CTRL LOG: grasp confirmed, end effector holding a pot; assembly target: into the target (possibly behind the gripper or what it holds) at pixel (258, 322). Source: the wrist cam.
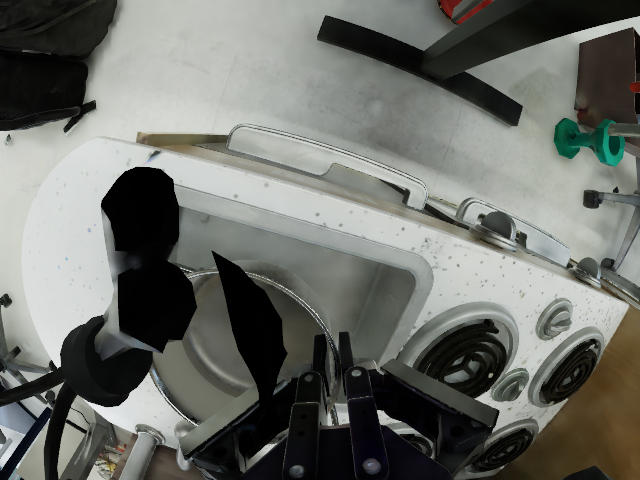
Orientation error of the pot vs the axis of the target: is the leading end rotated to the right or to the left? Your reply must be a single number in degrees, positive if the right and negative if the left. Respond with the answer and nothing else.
6

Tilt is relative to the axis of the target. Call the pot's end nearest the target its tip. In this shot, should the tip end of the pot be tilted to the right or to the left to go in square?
It should be tilted to the left.

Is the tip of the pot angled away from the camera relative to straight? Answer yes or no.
yes

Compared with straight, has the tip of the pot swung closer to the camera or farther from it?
farther

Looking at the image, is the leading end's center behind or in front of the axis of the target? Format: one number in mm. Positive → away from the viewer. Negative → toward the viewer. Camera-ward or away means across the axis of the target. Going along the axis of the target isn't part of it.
-1.3

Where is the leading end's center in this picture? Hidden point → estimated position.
[255, 331]

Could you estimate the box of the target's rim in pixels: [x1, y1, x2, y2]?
[138, 195, 422, 406]

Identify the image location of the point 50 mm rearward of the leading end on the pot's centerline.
[238, 362]

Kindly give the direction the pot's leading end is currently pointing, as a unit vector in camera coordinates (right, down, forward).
[0.03, -0.13, 0.99]

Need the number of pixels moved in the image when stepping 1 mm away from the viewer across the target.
1.0

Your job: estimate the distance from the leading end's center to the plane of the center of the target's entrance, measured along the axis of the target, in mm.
14.2 mm

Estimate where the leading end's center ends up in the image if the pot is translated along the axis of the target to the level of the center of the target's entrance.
[258, 321]
